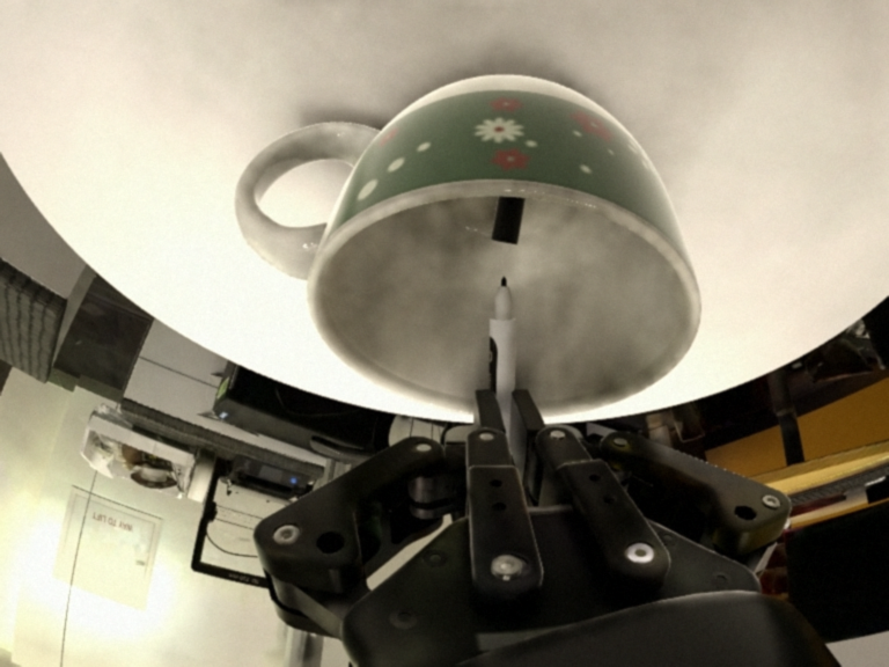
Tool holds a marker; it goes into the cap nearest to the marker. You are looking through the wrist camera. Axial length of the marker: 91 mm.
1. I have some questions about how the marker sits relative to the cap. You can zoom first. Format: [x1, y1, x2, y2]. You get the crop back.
[430, 210, 580, 360]
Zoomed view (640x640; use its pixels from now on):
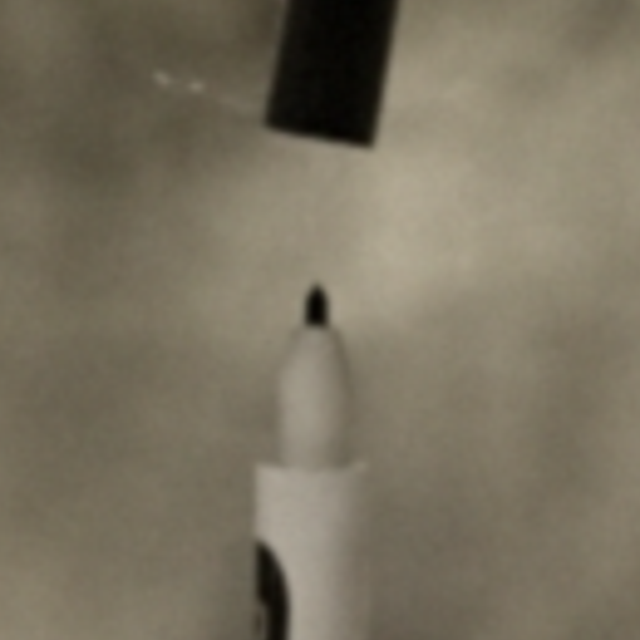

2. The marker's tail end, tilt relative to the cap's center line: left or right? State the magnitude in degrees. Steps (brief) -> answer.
Leading end at (317, 281)
30 mm back along its center line: (309, 623)
If it were straight, that would be at (254, 611)
The difference has a component of 56.4 px right
At about 11.24 px/mm, that's 56.4 / 11.24 = 5.0 mm
Its tail end leans asin(5.0 / 30) = 10° that way, so its leading end points left
Answer: 10° right

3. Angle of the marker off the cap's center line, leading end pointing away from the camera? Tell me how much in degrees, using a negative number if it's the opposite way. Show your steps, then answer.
If it were straight, the marker would be seen about 94° from end-on
It's seen about 89° from end-on
Its tail end leans 94 - 89 = 5° towards the camera, so its leading end points away from the camera
Answer: 5

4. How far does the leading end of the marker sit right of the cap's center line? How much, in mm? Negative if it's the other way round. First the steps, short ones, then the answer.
Leading end at (317, 281), cap at (317, 140)
Gap along the axis ≈ 12.1 mm
Pushed straight in, it lands at (341, 144)
Its miss has a component of 25.1 px right
Scale that way ≈ 11.6 px/mm
Offset = 25.1 / 11.6 = 2.2 mm
Answer: 2.2
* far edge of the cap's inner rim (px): (317, 140)
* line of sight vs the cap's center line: 89°
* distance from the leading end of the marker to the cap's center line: 2.2 mm
